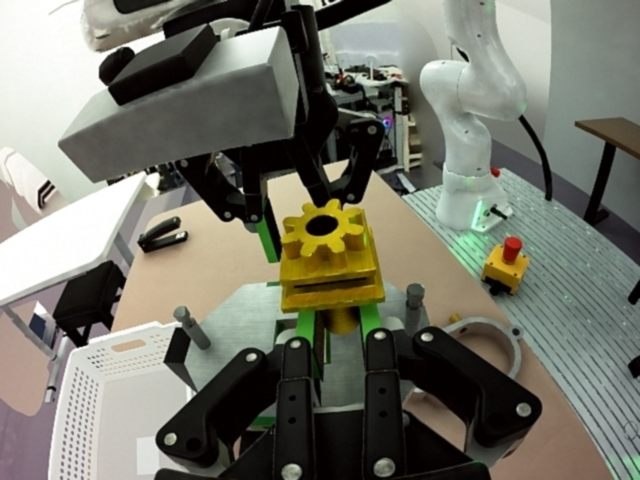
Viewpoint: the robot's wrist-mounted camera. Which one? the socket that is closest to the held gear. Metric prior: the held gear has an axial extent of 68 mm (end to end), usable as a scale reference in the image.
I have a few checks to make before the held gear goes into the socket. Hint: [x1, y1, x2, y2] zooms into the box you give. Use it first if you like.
[240, 140, 480, 380]
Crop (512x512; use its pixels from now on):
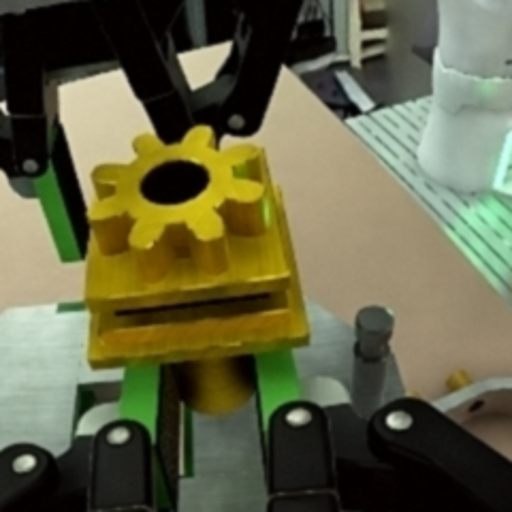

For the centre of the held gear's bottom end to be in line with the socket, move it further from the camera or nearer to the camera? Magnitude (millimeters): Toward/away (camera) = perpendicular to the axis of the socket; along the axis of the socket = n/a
10 mm further

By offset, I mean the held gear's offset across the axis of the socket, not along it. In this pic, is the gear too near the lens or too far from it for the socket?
Too near

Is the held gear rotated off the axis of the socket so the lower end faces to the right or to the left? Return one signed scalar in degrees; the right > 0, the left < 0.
1

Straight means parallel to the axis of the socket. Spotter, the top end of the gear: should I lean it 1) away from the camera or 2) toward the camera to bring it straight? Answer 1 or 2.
1

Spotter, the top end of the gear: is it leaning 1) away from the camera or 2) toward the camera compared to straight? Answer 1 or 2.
2

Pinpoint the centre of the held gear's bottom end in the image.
(216, 378)

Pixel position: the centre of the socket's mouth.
(131, 427)

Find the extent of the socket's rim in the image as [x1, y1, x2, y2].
[66, 374, 193, 483]

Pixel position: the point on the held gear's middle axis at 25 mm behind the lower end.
(204, 322)

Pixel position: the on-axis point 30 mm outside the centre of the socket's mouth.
(107, 367)

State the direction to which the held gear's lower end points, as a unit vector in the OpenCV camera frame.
[0.16, 0.72, 0.68]

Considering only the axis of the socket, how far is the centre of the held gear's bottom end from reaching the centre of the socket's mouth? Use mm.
25 mm

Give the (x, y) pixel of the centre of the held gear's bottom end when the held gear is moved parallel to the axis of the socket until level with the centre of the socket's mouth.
(225, 429)

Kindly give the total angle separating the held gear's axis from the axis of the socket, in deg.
5
